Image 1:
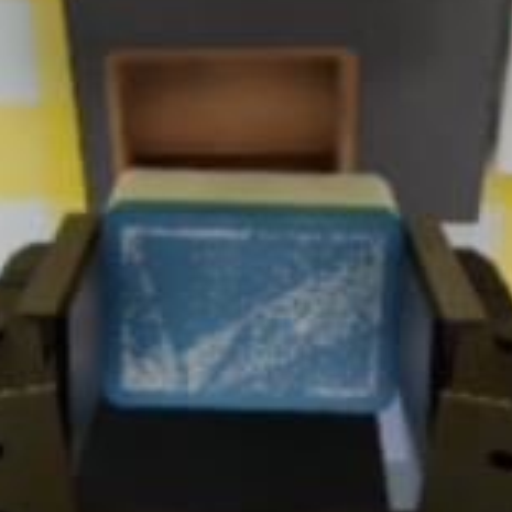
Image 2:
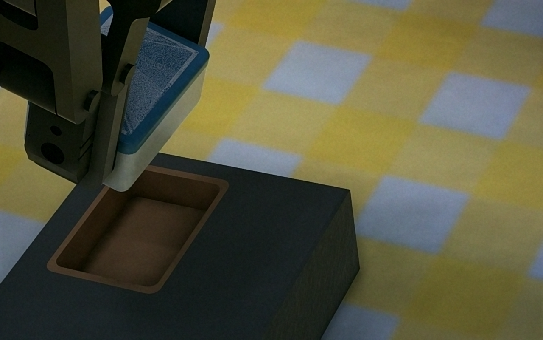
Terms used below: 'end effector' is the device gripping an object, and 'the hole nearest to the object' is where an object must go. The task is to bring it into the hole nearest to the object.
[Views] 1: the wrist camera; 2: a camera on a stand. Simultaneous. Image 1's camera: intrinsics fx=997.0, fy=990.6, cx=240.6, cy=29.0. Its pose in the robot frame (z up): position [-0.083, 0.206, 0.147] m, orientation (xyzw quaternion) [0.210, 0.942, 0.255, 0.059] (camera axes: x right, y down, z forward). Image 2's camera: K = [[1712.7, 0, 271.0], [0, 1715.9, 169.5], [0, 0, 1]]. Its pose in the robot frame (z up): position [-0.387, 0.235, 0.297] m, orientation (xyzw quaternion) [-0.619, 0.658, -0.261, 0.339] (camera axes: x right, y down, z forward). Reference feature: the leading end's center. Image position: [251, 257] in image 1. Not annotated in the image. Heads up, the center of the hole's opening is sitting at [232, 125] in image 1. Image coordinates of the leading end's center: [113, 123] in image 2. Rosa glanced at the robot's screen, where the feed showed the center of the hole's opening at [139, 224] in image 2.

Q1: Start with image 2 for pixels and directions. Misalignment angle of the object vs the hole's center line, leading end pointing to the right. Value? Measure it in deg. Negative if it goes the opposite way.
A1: -15
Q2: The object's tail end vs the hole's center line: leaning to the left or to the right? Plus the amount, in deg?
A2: Right, 15 deg
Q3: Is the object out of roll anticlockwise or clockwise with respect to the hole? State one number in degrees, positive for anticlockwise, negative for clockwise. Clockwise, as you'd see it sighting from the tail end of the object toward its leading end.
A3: -2
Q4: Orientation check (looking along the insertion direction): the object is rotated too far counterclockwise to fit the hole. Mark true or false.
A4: False
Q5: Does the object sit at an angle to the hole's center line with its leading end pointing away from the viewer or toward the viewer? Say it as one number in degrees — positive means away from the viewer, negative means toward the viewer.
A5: 11
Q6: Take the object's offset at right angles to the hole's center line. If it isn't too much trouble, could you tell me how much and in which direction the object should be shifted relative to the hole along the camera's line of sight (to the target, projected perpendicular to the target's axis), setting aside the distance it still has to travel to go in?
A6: 4 mm away from the camera
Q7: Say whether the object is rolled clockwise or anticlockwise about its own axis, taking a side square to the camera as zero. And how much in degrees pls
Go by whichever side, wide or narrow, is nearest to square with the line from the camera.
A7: Clockwise, 23 deg
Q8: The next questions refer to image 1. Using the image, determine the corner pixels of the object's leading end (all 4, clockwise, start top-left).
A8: [121, 165], [386, 172], [376, 346], [121, 339]
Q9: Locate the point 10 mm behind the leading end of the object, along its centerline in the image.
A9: [250, 285]
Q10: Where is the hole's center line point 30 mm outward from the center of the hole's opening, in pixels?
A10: [229, 228]
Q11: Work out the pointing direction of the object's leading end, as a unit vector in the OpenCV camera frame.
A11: [0.02, -0.20, 0.98]
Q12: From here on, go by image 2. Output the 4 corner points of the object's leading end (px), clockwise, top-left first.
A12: [103, 54], [201, 101], [123, 198], [20, 146]
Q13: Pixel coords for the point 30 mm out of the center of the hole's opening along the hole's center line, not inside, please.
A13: [120, 140]
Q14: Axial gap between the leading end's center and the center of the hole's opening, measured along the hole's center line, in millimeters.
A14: 39 mm
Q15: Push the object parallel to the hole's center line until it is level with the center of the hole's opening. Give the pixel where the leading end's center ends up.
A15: [138, 234]
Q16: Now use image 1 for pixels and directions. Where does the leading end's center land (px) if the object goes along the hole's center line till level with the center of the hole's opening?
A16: [250, 117]
